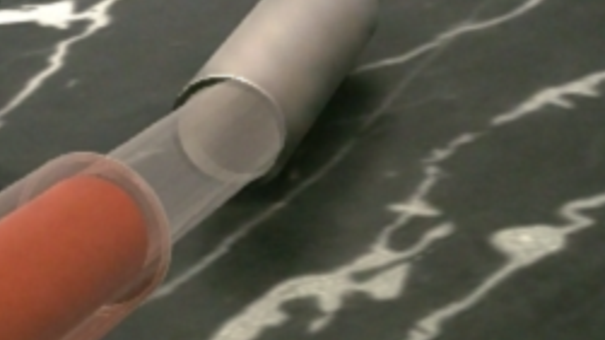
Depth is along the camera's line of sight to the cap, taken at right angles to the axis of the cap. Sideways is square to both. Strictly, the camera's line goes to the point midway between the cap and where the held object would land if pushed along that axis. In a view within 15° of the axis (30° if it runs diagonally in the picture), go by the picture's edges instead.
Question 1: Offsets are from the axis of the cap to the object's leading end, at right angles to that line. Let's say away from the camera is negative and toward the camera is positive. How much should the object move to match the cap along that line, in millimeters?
-4 mm
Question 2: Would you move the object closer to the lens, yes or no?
No
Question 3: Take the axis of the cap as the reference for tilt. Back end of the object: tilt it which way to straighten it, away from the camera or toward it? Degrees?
Away from the camera, 7°
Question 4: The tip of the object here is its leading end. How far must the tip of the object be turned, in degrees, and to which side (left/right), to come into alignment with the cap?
7 degrees, left
